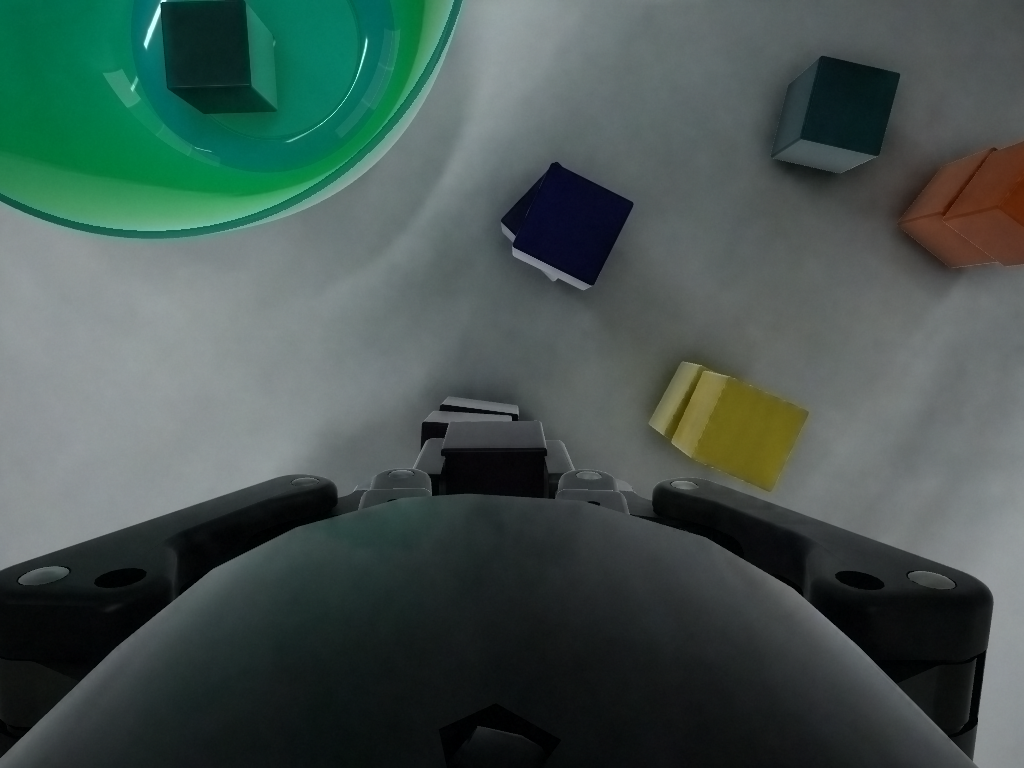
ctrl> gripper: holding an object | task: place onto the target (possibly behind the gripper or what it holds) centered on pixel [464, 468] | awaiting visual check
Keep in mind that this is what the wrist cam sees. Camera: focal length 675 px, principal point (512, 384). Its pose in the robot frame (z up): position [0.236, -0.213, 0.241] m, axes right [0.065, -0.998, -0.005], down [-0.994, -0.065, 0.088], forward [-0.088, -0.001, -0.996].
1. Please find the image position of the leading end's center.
(495, 464)
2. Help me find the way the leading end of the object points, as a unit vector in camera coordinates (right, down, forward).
[-0.02, -0.21, 0.98]
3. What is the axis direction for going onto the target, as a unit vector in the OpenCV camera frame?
[0.00, -0.09, 1.00]
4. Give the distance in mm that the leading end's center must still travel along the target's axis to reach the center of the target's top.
Hard to tell when looking along the axis: about 0 to 13 mm. A look from the side would help.
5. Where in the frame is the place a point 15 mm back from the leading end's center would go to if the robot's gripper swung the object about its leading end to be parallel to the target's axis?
(493, 476)
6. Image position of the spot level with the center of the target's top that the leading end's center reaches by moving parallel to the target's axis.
(495, 462)
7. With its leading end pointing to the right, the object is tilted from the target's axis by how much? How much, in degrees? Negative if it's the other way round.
-1.2
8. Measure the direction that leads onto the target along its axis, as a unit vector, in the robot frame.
[0.00, 0.00, -1.00]
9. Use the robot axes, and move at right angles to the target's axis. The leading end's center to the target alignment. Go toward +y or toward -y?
+y
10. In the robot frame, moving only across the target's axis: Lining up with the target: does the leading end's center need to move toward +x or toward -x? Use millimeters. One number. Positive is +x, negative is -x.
-2.6
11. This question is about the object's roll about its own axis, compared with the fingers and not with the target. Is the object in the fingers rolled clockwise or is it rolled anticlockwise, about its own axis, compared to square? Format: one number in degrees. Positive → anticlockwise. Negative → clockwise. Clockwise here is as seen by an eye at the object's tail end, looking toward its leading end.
1.1
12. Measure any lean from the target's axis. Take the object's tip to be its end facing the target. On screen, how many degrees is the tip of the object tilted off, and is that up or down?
7.3°, up
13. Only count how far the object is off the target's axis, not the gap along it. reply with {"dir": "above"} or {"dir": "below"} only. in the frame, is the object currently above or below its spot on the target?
{"dir": "above"}
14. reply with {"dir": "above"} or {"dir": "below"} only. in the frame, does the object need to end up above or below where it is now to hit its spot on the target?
{"dir": "below"}
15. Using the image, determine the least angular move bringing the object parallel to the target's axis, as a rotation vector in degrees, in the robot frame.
[-2, 7, 0]
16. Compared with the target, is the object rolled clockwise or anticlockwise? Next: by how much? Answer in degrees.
anticlockwise, 3.8°
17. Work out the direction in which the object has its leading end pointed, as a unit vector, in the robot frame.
[0.13, 0.03, -0.99]
